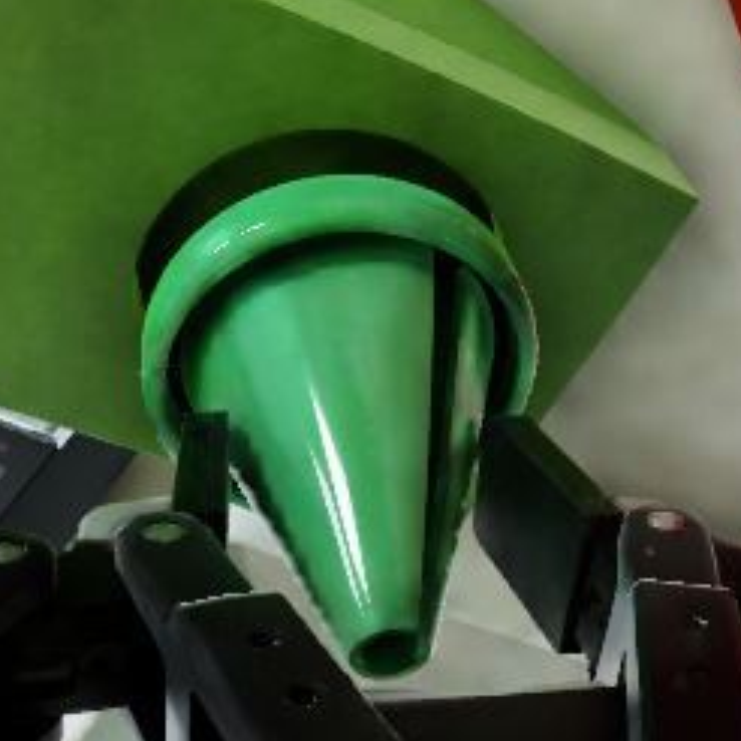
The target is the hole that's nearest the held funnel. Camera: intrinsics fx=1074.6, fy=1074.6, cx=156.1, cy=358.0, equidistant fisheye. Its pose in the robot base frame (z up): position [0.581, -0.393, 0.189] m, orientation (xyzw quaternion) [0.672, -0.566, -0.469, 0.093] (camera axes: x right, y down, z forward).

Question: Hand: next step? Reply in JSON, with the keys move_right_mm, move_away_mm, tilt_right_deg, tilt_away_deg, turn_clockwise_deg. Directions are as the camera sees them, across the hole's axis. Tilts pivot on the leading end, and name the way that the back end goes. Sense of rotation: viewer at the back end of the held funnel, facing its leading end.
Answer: {"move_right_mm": -1.3, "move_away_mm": -3.1, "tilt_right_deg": -1, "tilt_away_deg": 1, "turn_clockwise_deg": 0}
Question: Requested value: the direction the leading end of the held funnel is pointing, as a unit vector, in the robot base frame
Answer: [-0.19, 0.51, -0.84]
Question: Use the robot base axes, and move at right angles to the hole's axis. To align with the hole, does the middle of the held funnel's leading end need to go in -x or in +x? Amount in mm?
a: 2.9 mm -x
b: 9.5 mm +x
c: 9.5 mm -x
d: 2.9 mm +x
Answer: d
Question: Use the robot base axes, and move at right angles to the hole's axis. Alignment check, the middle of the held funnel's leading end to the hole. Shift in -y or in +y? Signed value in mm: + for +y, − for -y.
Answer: 1.8
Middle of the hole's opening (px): (322, 301)
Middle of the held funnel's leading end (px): (337, 347)
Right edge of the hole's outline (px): (508, 273)
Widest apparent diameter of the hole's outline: 377 px
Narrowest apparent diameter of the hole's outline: 312 px
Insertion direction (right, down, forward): [0.04, -0.61, 0.79]
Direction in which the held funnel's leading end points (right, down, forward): [0.02, -0.59, 0.80]
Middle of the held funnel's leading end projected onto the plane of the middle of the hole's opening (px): (331, 314)
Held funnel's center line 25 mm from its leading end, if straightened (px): (350, 440)
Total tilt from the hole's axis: 1°
